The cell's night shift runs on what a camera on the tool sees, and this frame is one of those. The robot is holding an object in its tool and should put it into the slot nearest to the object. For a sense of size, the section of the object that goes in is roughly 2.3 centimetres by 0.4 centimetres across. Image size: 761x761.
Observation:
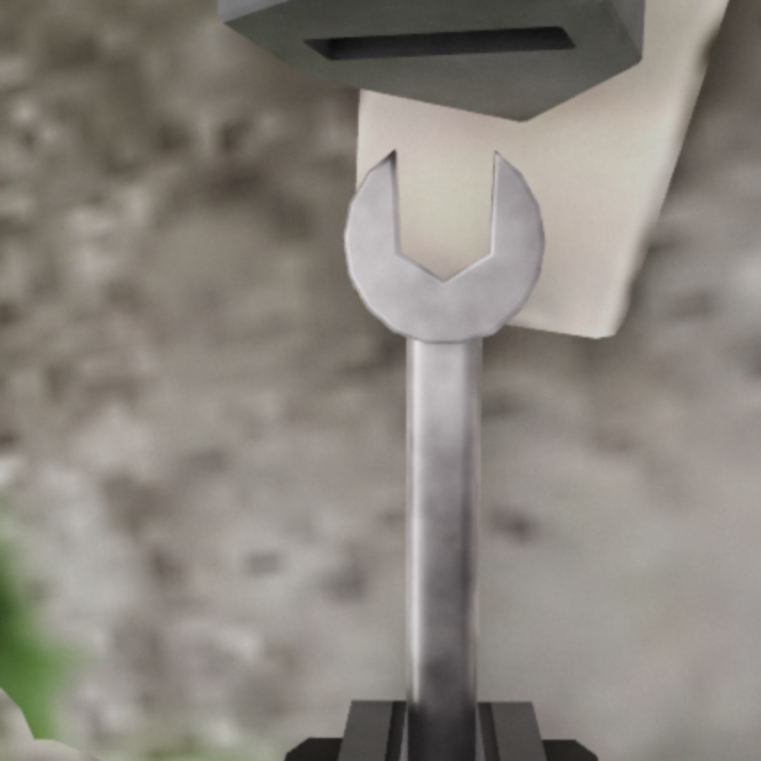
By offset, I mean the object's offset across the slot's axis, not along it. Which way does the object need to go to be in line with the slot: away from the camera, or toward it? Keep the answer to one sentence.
It needs to go toward the camera.
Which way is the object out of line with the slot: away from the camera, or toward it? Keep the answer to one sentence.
It is out of line away from the camera.
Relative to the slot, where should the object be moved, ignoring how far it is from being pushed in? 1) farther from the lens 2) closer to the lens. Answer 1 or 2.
2
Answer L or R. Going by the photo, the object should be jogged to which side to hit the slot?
L
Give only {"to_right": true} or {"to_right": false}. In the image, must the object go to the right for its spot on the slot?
{"to_right": false}
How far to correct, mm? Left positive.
0.9 mm
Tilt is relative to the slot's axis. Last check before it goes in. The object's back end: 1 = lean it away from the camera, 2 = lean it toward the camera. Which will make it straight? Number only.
2
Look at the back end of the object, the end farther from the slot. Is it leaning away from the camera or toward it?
Away
